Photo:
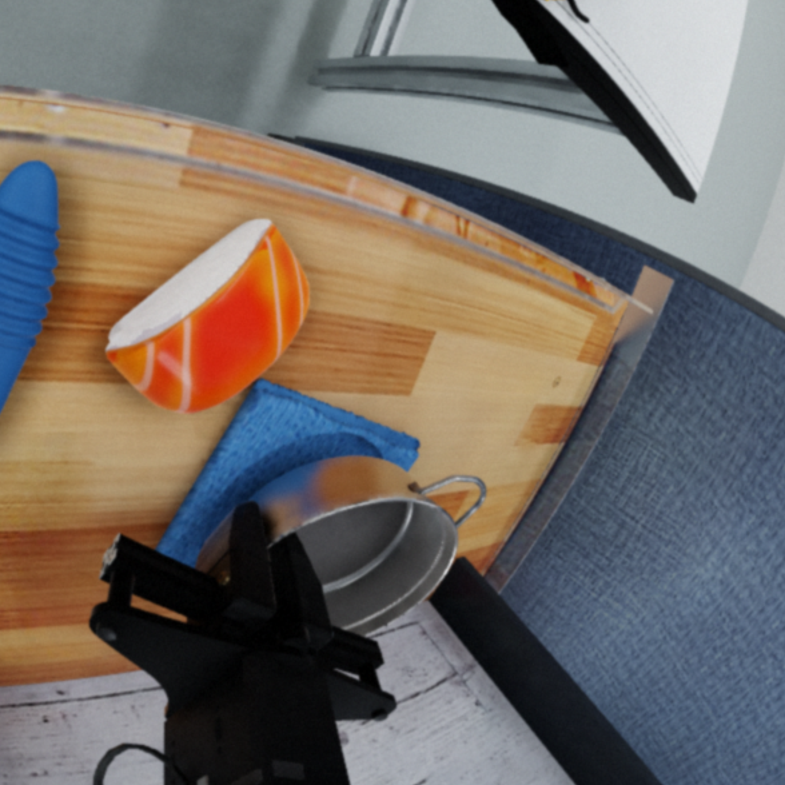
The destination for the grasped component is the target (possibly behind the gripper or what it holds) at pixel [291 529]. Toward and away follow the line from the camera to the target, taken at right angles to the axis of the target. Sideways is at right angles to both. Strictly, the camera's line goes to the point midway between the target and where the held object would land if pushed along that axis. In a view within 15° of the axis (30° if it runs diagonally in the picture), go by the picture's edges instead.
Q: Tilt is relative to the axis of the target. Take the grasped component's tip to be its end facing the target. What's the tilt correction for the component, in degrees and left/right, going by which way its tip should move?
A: 9° left

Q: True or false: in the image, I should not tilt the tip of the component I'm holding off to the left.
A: False

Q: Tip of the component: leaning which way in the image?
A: Right

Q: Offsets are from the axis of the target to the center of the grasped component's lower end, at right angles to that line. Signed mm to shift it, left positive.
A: 11 mm

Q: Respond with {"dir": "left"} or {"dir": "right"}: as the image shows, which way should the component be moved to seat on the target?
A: {"dir": "left"}

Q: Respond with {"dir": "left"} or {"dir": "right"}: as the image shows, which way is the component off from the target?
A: {"dir": "right"}

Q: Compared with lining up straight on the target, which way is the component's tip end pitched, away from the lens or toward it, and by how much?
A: Away from the lens, 4°

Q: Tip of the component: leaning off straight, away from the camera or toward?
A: Away

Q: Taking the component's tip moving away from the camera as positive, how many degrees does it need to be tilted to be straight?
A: -4°
